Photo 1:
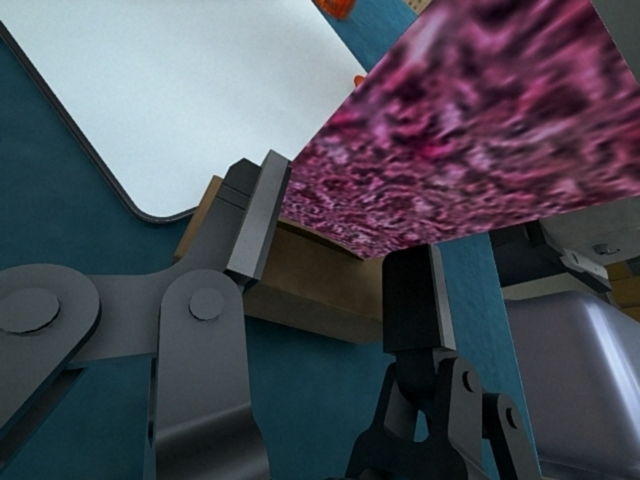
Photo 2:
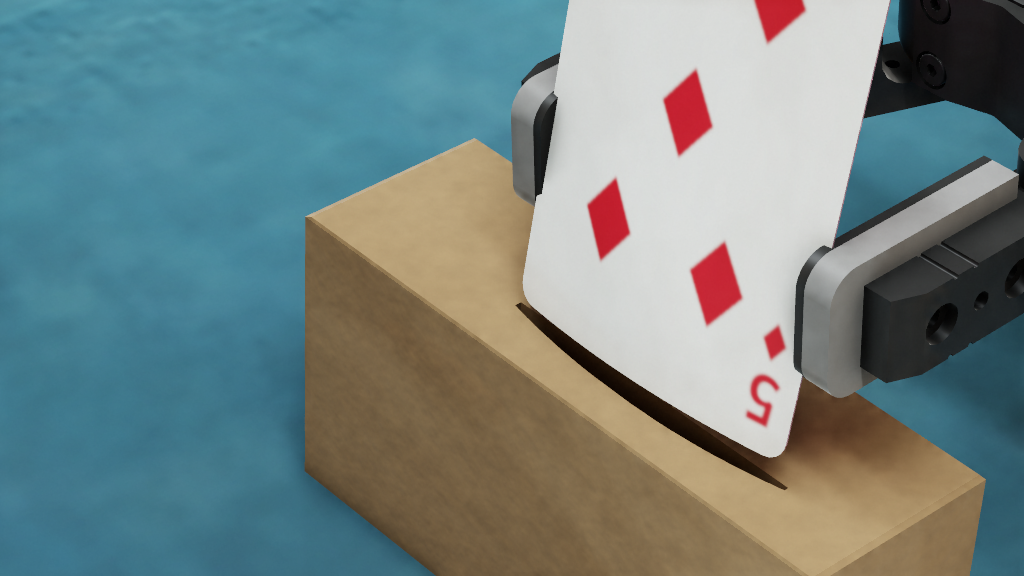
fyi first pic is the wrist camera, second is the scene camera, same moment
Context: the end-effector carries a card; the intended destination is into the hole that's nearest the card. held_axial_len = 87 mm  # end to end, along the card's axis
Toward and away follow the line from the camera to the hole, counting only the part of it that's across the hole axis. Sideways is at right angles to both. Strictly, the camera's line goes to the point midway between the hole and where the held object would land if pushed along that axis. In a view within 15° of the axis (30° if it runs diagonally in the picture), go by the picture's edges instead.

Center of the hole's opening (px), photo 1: [311, 236]
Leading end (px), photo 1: [315, 233]
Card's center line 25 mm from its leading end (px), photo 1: [351, 216]
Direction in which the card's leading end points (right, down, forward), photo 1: [-0.49, 0.20, 0.85]
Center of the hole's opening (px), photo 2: [640, 397]
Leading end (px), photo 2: [639, 379]
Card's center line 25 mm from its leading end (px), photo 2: [670, 228]
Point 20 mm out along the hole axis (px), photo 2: [649, 288]
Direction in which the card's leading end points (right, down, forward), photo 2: [-0.16, 0.88, 0.45]
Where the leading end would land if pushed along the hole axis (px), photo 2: [638, 397]
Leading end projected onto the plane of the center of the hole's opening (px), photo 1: [312, 236]
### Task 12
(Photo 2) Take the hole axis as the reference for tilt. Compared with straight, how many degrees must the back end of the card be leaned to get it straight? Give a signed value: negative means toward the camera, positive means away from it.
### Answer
-10°
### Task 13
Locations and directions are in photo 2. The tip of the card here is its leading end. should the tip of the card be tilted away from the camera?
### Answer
yes
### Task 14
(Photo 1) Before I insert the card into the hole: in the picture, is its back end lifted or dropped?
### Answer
Dropped
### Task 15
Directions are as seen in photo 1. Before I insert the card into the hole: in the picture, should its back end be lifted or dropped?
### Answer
Lifted
